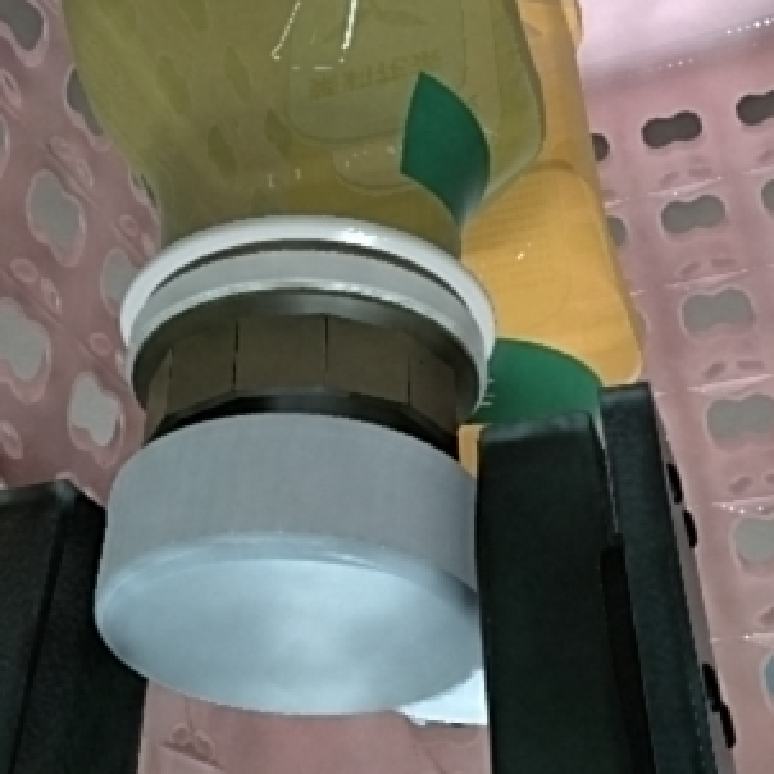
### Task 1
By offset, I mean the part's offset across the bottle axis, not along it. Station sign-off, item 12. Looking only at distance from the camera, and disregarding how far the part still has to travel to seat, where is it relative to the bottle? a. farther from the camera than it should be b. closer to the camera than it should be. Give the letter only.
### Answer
a

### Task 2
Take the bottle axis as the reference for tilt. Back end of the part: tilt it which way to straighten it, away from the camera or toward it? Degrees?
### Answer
Away from the camera, 5°

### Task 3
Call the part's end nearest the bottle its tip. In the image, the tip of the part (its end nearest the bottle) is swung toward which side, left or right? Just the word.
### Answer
right
